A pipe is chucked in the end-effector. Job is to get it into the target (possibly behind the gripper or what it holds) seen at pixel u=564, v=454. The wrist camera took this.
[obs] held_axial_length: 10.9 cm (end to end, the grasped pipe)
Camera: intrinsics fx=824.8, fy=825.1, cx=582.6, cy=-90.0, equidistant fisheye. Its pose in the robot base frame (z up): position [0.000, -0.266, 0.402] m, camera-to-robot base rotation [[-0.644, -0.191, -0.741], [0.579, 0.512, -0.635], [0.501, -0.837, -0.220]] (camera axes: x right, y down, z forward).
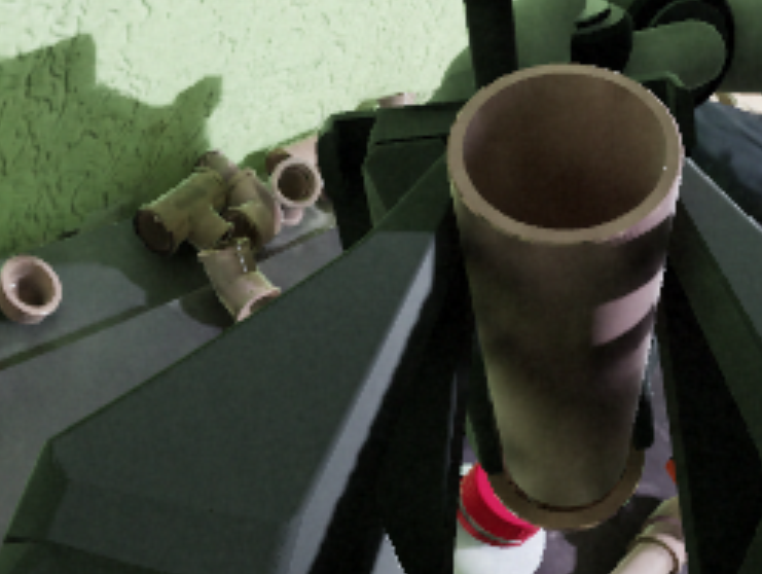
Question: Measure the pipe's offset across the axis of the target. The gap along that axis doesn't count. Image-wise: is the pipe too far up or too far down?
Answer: Too far down
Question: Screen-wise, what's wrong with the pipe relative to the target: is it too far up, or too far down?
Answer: It's too far down on the screen.
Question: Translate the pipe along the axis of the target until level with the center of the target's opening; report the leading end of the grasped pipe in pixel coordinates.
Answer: (566, 461)
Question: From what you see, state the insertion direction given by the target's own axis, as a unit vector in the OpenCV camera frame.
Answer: [-0.01, 0.78, 0.62]
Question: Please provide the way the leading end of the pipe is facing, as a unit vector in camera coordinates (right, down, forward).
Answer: [-0.01, 0.82, 0.57]
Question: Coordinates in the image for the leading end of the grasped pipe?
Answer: (566, 451)
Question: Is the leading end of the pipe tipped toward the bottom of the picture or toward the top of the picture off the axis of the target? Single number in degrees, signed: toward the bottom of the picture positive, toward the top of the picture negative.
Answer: +4
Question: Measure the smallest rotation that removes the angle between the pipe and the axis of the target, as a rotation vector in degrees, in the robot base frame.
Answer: [-2, 3, 2]
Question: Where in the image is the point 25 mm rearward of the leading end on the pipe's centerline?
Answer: (565, 414)
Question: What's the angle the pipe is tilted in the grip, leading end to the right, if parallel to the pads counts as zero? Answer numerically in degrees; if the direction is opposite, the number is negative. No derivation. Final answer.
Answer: 0
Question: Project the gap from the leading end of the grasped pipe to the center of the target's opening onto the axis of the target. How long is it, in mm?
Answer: Hard to tell from nearly end-on: probably 0 to 21 mm. A side view would help.
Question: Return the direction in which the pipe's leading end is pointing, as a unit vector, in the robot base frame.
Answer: [-0.57, 0.05, -0.82]
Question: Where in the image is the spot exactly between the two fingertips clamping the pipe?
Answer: (562, 181)
